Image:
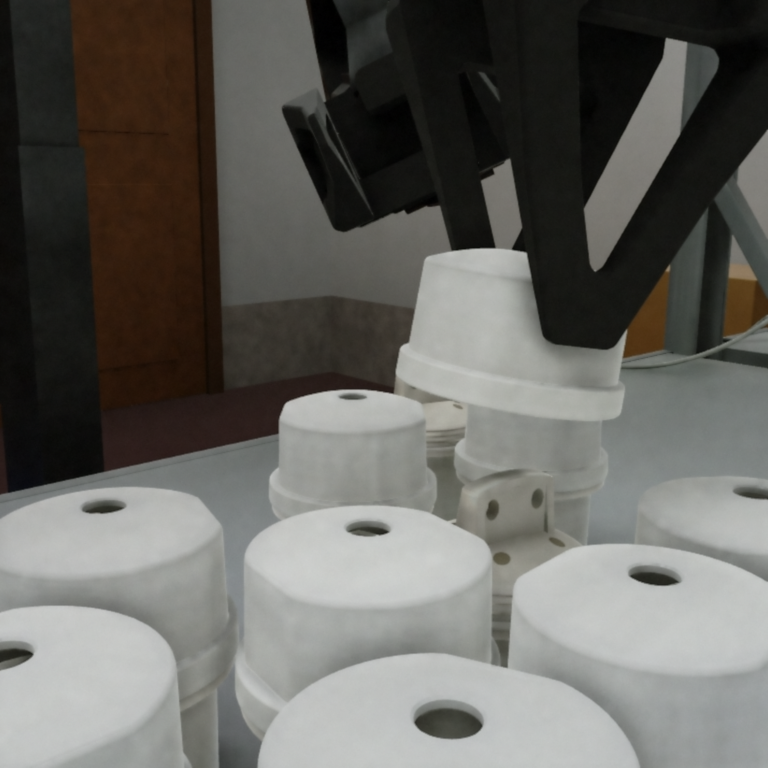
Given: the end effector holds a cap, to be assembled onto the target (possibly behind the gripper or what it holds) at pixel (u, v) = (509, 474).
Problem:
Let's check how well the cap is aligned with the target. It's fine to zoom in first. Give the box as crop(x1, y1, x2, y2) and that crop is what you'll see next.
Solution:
crop(350, 240, 700, 590)
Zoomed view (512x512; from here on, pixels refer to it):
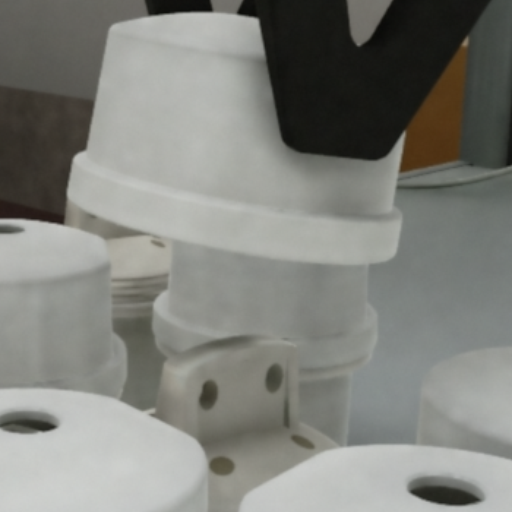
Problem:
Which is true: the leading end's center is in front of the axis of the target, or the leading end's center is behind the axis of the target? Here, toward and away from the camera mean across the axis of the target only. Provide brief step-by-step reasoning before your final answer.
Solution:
Leading end at [228, 222], target at [232, 342]
Gap along the axis ≈ 20.3 mm
Pushed straight on, it lands at [224, 347]
Its miss has a component of 5.5 px toward the viewer
Scale that way ≈ 2.0 px/mm
Offset = 5.5 / 2.0 = 2.8 mm
Final answer: in front
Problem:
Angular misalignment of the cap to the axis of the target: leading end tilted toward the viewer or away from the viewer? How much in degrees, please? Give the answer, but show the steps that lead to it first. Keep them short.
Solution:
If it were straight, the cap would be seen about 77° from end-on
It's seen about 81° from end-on
Its tail end leans 81 - 77 = 4° away from the viewer, so its leading end points toward the viewer
Final answer: 4° toward
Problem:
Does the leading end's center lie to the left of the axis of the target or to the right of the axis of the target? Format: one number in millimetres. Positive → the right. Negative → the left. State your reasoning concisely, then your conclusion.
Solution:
Leading end at [228, 222], target at [232, 342]
Gap along the axis ≈ 20.3 mm
Pushed straight on, it lands at [224, 347]
Its miss has a component of 8.6 px to the left
Scale that way ≈ 6.38 px/mm
Offset = 8.6 / 6.38 = 1.3 mm
Final answer: -1.3
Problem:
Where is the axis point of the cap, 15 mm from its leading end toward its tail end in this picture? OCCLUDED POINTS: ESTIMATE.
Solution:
[246, 126]
